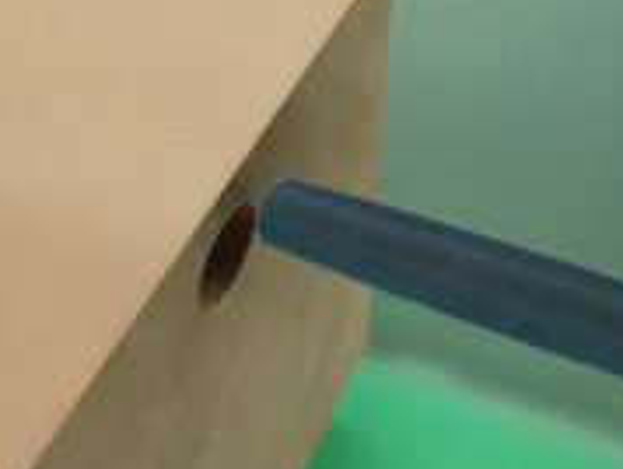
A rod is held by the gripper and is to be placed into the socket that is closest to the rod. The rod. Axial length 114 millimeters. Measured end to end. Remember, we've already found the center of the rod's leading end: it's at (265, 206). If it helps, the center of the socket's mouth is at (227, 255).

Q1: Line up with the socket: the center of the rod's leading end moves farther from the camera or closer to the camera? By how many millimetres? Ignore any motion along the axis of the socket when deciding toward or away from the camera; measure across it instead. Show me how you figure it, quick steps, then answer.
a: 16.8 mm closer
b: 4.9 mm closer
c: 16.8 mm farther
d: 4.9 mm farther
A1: Leading end at (265, 206), socket at (227, 255)
Gap along the axis ≈ 2.7 mm
Pushed straight in, it lands at (231, 194)
Its miss has a component of 21.2 px closer to the camera
Scale that way ≈ 4.35 px/mm
Offset = 21.2 / 4.35 = 4.9 mm
=> d
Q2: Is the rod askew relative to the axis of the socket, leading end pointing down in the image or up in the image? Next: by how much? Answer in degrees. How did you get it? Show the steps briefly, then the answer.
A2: Leading end at (265, 206)
20 mm back along its center line: (528, 295)
If it were straight, that would be at (527, 296)
The difference has a component of 2.1 px up in the image
At about 14.41 px/mm, that's 2.1 / 14.41 = 0.1 mm
Its back end leans asin(0.1 / 20) = 0° that way
=> 0°
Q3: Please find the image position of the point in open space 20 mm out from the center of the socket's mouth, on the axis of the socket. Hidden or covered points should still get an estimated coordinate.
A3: (476, 343)
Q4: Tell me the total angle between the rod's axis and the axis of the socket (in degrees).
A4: 2°
